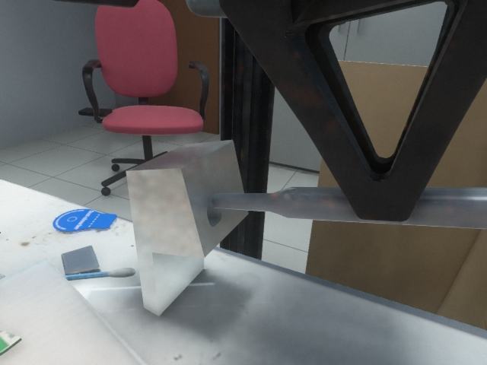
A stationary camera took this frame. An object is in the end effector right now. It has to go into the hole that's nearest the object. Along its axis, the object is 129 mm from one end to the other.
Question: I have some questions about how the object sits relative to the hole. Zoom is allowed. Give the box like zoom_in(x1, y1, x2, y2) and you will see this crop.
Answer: zoom_in(170, 140, 270, 240)
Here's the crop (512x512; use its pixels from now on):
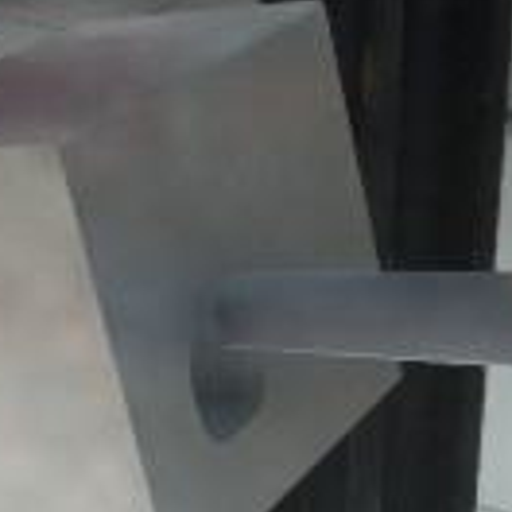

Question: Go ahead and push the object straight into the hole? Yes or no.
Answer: No. Move the object 5 mm down in the image and 2 mm away from the camera. Then slide it straight in.
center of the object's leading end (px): [227, 310]
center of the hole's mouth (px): [228, 375]
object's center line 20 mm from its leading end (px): [446, 316]
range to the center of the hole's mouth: 14.0 cm
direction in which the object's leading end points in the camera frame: [-0.88, 0.00, 0.47]
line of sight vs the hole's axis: 55°
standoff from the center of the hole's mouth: 1 mm
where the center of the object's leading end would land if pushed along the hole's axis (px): [216, 310]
